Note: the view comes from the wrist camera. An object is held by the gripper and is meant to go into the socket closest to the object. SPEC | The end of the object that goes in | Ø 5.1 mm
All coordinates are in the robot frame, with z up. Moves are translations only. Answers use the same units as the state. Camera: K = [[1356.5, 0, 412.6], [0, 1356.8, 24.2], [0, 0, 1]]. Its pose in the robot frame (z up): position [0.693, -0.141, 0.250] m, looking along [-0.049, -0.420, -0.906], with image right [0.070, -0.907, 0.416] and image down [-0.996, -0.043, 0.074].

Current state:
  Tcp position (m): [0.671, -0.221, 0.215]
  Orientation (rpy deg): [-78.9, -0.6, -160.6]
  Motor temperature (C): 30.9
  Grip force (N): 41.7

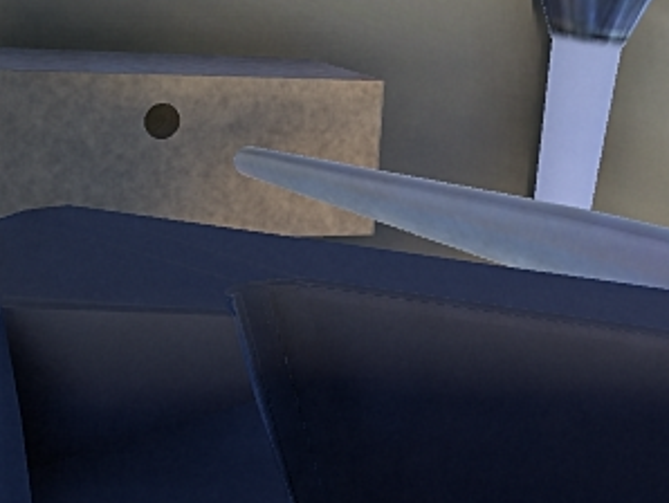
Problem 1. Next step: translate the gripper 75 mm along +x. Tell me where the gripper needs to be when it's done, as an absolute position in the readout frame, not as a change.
[0.746, -0.221, 0.215]
